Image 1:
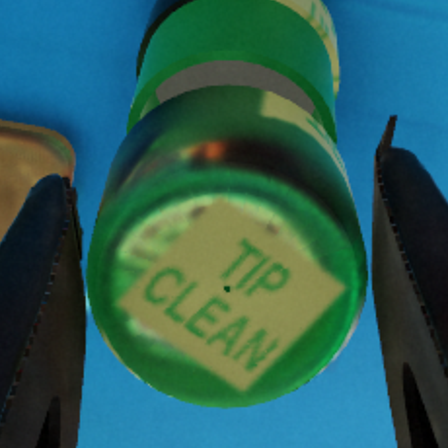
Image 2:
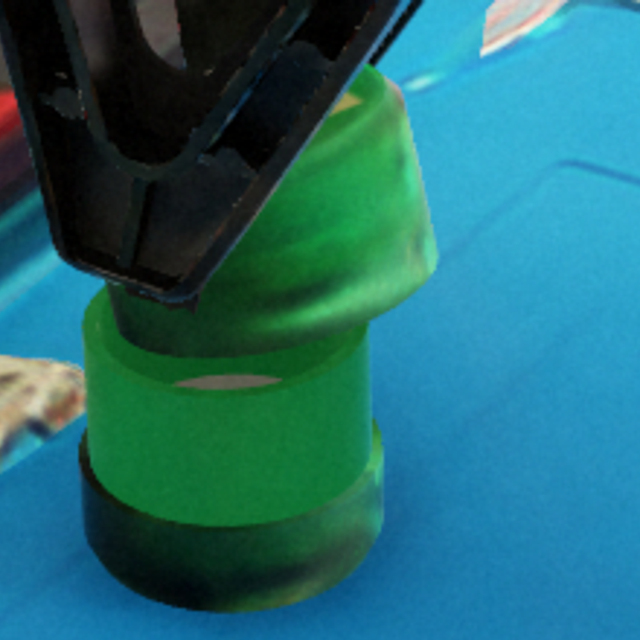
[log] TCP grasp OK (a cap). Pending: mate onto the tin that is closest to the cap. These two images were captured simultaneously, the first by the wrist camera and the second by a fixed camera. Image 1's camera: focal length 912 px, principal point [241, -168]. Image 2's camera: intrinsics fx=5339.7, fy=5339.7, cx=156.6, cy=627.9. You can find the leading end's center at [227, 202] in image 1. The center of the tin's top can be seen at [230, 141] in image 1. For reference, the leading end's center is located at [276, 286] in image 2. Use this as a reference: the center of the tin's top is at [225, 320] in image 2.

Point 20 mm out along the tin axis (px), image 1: [218, 267]
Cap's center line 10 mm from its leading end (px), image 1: [227, 249]
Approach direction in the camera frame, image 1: [0.05, -0.33, 0.94]
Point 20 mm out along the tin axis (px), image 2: [217, 129]
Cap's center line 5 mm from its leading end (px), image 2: [264, 235]
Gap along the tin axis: 4.8 mm
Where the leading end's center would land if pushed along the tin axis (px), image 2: [277, 331]
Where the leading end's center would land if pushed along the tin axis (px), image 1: [230, 175]

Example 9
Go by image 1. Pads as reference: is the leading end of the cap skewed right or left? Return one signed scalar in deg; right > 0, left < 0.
-0.3

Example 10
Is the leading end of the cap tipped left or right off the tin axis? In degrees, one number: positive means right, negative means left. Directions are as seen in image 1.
-2.8

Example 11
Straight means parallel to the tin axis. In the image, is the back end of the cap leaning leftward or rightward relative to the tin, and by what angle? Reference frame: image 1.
Rightward, 2.8°

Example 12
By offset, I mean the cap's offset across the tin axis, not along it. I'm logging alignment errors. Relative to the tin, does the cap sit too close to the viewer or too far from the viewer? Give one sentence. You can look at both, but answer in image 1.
It sits too far from the viewer.

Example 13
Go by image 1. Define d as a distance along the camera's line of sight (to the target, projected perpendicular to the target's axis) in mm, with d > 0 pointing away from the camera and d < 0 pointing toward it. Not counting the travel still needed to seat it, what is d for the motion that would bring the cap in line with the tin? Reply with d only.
-5.2

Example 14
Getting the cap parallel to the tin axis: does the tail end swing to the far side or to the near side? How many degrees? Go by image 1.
13.3° to the far side

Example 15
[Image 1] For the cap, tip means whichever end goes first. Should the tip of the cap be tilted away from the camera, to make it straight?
No
